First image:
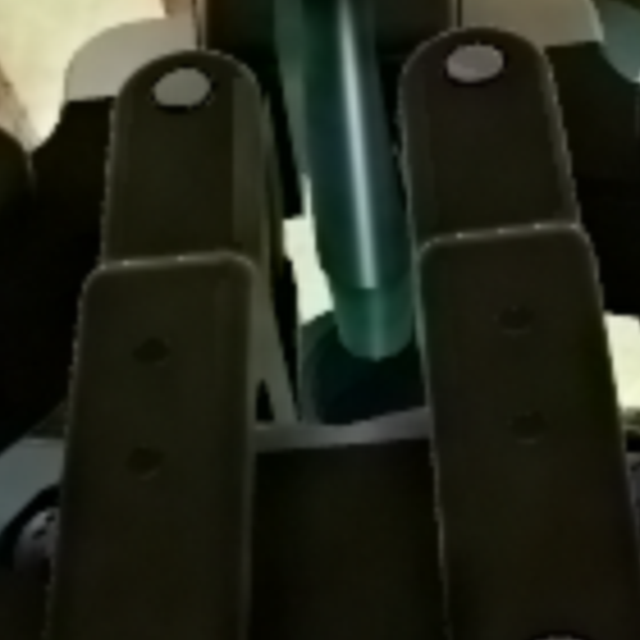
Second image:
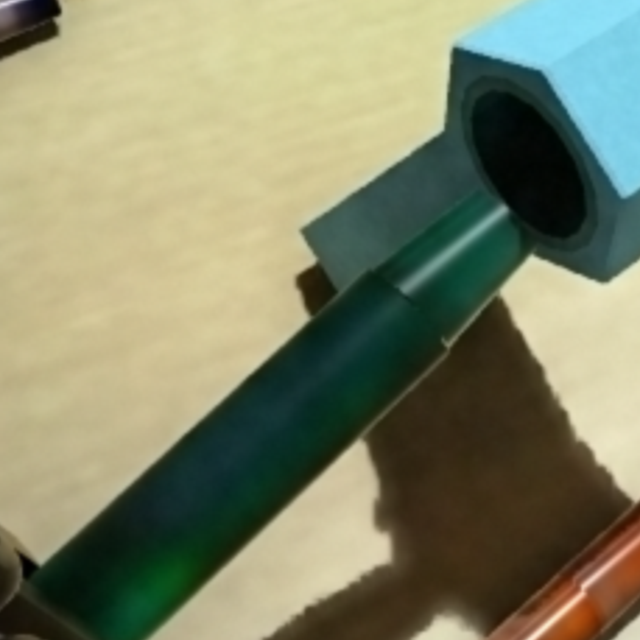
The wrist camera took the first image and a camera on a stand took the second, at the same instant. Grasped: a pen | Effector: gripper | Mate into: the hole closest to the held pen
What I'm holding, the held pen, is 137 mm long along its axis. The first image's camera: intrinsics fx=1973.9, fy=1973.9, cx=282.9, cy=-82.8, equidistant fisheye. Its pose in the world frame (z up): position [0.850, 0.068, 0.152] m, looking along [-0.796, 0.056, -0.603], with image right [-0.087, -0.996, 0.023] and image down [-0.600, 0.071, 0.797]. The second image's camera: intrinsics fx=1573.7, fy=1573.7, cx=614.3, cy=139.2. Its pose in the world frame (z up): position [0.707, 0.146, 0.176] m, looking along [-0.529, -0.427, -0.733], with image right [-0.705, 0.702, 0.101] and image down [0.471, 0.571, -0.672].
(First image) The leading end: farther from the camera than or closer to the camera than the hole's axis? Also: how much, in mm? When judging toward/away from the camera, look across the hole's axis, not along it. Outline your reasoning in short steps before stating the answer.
The first image: leading end at (376, 332), hole at (381, 386)
The second image: leading end at (506, 218), hole at (527, 165)
Let g be the gap along the axis, d the offset away from the first image's camera, and s the offset to the right in the first image
s ≈ 0.1 mm
In the first image it looks 6.7 mm out along the axis: 0.4 g + 0.92 d = 6.7
In the second image it looks 4.7 mm out along the axis: 0.88 g + 0.4 d + 0.27 s = 4.7
Solving: g = 2.5 mm, d = 6.2 mm
=> 6.2 mm farther
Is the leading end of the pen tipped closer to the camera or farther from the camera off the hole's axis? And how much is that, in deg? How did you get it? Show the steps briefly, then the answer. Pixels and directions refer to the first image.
Leading end at (376, 332)
30 mm back along its center line: (358, 149)
If it were straight, that would be at (363, 214)
The difference has a component of 71.1 px farther from the camera
At about 8.01 px/mm, that's 71.1 / 8.01 = 8.9 mm
Its back end leans asin(8.9 / 30) = 17° that way, so its leading end points closer to the camera
=> 17° closer
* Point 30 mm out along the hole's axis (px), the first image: (369, 276)
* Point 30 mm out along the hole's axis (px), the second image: (283, 324)
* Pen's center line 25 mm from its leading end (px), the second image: (323, 389)
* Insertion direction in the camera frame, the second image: [0.71, -0.47, 0.53]
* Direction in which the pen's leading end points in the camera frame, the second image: [0.70, -0.65, 0.29]
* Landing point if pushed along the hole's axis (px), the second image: (525, 205)
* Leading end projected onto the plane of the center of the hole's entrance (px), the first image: (377, 340)
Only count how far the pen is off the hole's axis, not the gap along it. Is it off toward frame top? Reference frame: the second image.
No
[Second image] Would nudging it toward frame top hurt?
No
